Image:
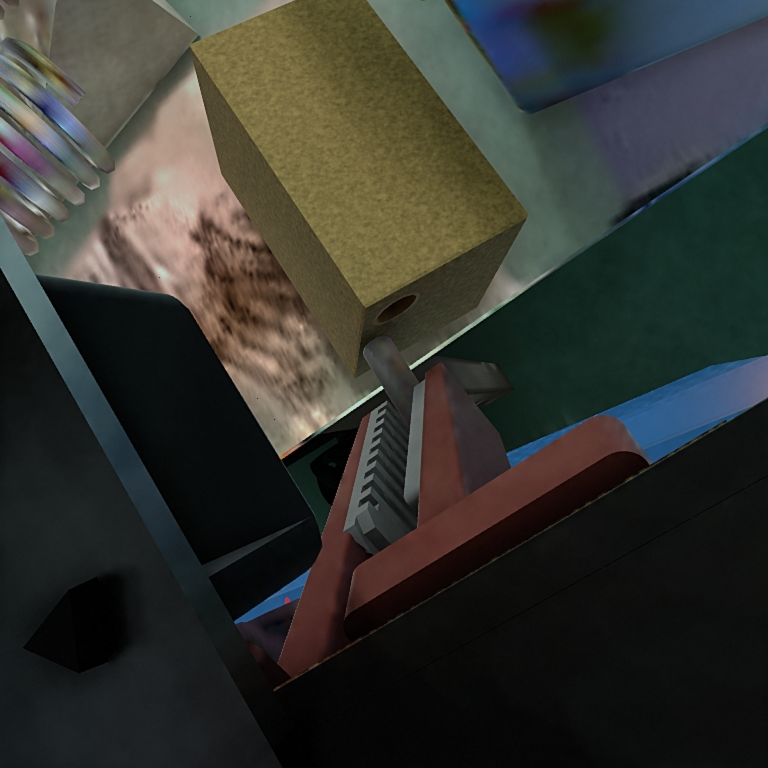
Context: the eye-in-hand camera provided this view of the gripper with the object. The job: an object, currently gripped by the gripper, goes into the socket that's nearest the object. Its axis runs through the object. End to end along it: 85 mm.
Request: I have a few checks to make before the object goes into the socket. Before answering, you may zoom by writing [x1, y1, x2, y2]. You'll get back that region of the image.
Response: [320, 270, 480, 430]
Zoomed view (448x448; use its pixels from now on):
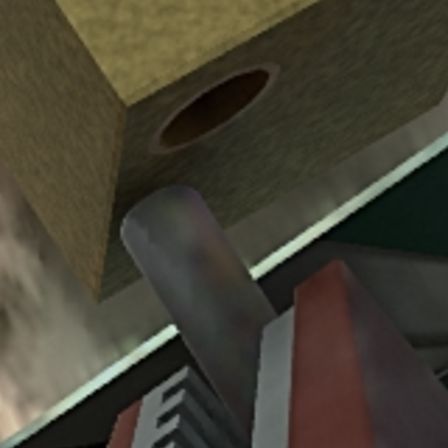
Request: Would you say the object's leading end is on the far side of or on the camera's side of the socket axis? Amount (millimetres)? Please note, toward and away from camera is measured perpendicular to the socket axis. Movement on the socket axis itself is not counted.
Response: Far side, 7.1 mm
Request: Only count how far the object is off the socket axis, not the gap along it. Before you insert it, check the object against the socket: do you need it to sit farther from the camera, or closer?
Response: Closer
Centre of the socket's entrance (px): (214, 108)
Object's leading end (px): (147, 199)
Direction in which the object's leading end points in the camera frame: [-0.55, -0.81, 0.19]
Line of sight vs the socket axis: 74°
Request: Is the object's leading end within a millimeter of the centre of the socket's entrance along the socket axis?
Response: Yes
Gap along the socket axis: 0.7 mm
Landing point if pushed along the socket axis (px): (142, 191)
